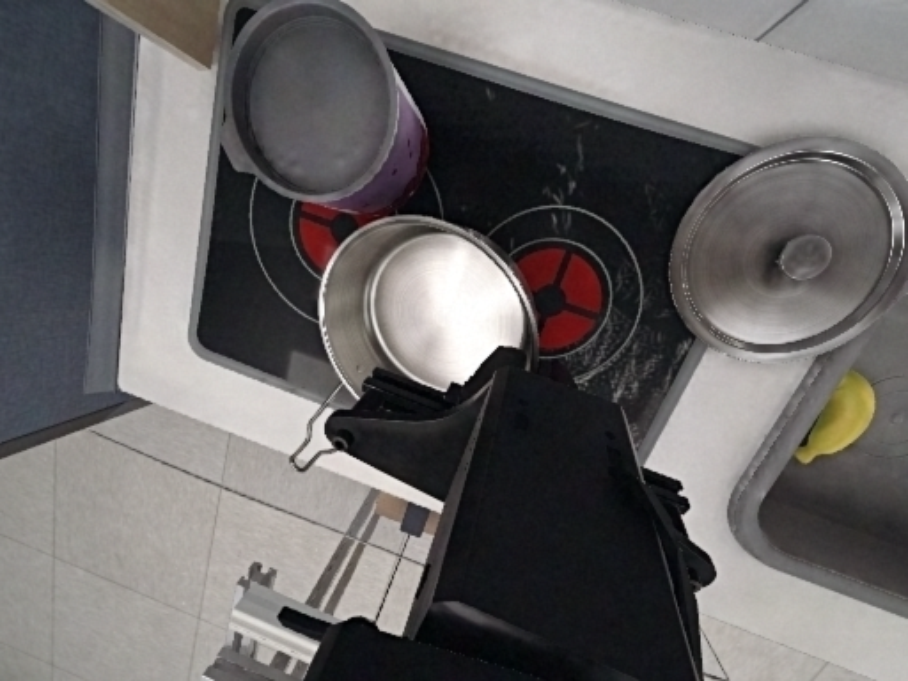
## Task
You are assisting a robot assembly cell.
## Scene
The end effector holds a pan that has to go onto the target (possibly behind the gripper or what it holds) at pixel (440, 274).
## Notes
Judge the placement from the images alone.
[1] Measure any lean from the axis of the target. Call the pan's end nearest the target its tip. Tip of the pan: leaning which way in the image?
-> Right
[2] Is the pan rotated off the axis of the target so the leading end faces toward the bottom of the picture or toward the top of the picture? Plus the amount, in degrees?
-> 10° up
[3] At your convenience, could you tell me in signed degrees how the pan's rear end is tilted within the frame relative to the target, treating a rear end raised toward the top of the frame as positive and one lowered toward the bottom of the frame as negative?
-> -10°
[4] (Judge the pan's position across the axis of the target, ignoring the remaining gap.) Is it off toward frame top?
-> No
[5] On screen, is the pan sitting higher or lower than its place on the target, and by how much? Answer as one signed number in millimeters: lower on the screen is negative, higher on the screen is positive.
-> -20.5 mm
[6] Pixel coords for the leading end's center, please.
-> (443, 319)
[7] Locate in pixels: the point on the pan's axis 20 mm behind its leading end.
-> (426, 334)
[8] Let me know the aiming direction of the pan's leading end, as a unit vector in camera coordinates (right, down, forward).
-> [0.36, -0.38, 0.86]
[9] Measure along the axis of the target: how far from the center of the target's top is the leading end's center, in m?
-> Hard to tell from nearly end-on: roughly 0.0060 to 0.0260 m. A look from the side would help.
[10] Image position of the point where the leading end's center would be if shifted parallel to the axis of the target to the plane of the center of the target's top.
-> (450, 313)
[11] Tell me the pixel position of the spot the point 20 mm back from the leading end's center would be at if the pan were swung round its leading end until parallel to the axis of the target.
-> (436, 327)
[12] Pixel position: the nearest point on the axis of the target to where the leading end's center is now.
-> (432, 275)
